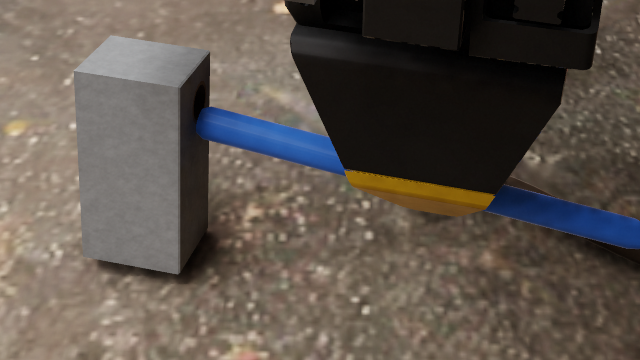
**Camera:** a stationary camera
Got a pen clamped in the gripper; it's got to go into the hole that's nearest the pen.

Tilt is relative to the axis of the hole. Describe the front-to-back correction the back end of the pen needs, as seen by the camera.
Leaning toward the camera

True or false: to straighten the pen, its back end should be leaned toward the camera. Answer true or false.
true

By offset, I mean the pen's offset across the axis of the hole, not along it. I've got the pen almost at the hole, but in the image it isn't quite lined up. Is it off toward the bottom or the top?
bottom

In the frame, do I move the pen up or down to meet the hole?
up

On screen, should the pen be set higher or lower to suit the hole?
higher

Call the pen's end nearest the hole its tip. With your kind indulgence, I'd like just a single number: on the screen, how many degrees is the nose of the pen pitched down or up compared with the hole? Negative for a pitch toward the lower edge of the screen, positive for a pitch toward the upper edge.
+5.3°
